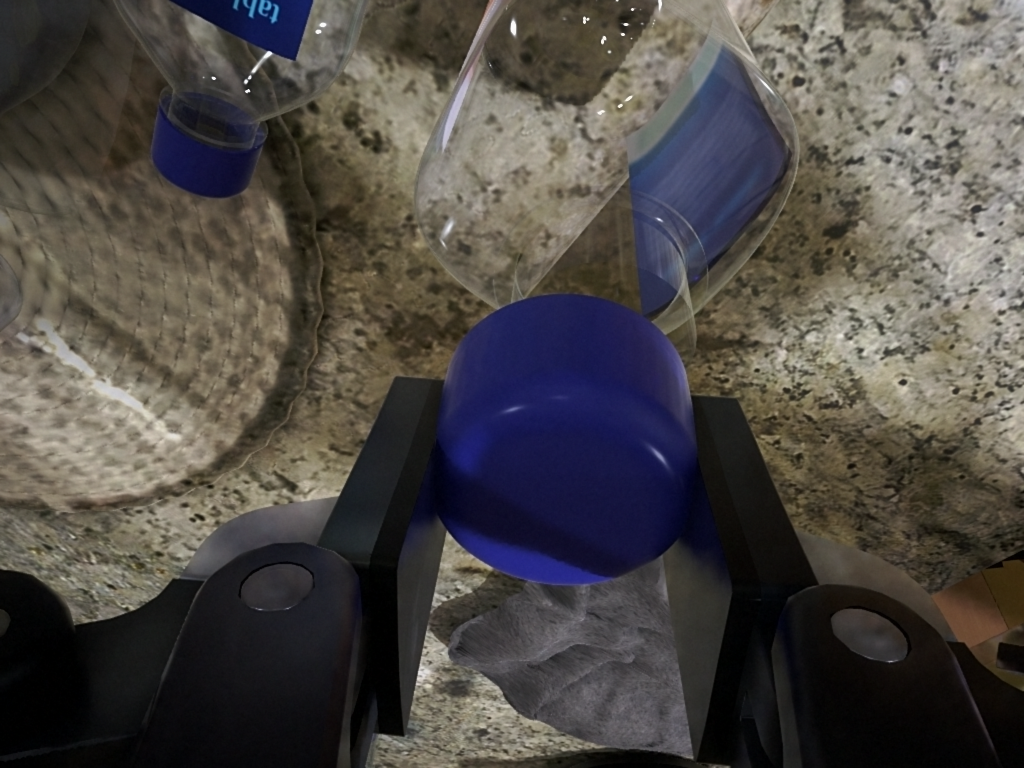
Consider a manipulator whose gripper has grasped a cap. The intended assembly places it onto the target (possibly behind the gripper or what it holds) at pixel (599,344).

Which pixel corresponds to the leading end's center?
(565, 398)
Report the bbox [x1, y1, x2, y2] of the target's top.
[506, 262, 695, 414]
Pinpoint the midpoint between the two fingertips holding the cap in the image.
(559, 450)
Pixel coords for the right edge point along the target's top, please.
(696, 345)
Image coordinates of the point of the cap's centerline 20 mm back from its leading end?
(560, 509)
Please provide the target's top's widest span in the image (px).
190 px
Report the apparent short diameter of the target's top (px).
151 px
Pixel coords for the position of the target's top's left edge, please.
(504, 343)
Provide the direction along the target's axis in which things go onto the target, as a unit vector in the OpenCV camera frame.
[0.08, -0.64, 0.76]
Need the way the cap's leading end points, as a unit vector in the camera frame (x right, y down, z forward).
[0.08, -0.59, 0.81]
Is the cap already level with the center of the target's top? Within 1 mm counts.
No
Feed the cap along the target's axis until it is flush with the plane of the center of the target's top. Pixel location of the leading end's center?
(566, 361)
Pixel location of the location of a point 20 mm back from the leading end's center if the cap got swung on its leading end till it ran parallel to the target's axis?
(559, 518)
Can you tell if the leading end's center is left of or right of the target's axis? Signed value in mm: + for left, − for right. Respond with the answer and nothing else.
+4
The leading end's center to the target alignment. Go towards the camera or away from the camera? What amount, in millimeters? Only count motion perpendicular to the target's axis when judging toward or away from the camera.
Towards, 3 mm
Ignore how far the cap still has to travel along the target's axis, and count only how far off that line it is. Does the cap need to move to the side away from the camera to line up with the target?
No
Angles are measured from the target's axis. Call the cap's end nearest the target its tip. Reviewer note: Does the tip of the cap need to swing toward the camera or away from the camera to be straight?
The tip needs to swing 4° toward the camera.
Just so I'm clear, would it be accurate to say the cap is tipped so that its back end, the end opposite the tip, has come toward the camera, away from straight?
Yes
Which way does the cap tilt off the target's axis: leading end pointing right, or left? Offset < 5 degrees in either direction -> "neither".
neither
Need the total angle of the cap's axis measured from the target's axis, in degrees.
4 degrees
